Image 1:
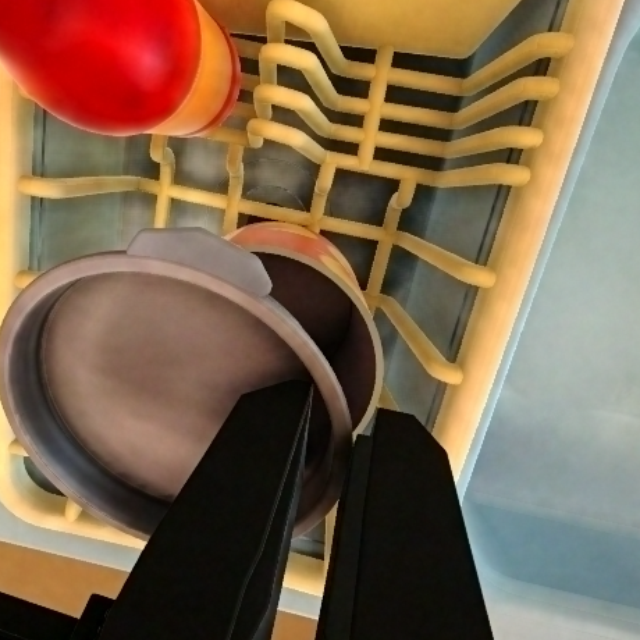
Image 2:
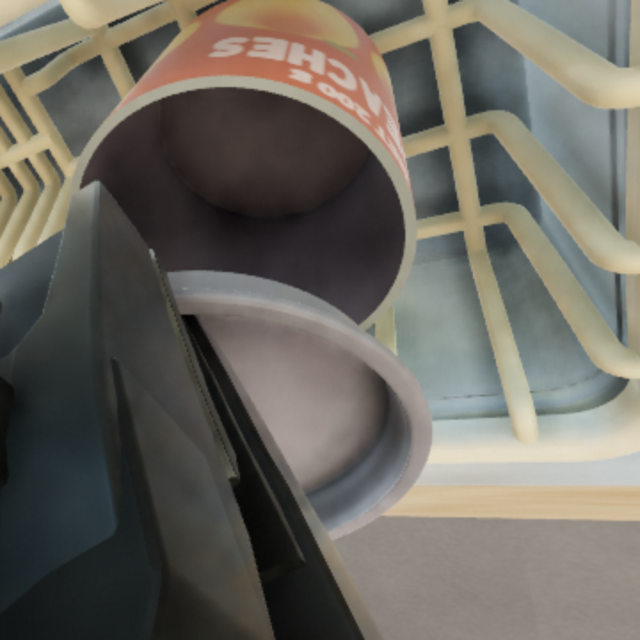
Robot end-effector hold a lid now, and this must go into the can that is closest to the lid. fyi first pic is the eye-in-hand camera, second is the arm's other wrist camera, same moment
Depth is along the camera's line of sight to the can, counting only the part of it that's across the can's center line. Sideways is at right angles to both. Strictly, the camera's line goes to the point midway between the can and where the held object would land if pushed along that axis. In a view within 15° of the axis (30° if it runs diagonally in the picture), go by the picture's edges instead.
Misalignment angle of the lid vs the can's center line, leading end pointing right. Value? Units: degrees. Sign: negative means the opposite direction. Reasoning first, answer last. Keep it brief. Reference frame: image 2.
Leading end at (196, 413)
10 mm back along its center line: (196, 469)
If it were straight, that would be at (182, 468)
The difference has a component of 14.1 px right
At about 6.89 px/mm, that's 14.1 / 6.89 = 2.0 mm
Its rear end leans asin(2.0 / 10) = 12° that way, so its leading end points left
=> -12
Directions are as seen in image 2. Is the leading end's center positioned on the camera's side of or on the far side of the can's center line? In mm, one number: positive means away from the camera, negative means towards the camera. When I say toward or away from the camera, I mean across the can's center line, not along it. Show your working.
Image 2: leading end at (196, 413), can at (228, 245)
Image 1: leading end at (180, 399), can at (254, 369)
Let g be the gap along the axis, d the offset away from image 2's camera, and s the offset to the right in image 2
s ≈ 2.3 mm
In image 2 it looks 27.3 mm out along the axis: 0.61 g + 0.79 d - 0.01 s = 27.3
In image 1 it looks 9.7 mm out along the axis: 0.43 g - 0.4 d + 0.81 s = 9.7
Solving: g = 29.3 mm, d = 11.9 mm
=> 11.9
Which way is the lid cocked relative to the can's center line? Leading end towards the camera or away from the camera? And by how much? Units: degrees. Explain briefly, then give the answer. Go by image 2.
Leading end at (196, 413)
10 mm back along its center line: (196, 469)
If it were straight, that would be at (182, 468)
The difference has a component of 1.7 px towards the camera
At about 3.52 px/mm, that's 1.7 / 3.52 = 0.5 mm
Its rear end leans asin(0.5 / 10) = 3° that way, so its leading end points away from the camera
=> Away, 3 degrees
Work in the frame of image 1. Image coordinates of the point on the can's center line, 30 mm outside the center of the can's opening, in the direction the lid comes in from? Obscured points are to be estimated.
(233, 433)
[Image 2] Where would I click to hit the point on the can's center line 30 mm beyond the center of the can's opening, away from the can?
(193, 365)
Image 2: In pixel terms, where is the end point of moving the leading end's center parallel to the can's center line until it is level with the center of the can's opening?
(227, 293)
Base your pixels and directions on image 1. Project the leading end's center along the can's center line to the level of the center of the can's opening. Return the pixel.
(213, 344)
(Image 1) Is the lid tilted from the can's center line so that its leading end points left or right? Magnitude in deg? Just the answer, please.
Right, 1 degree
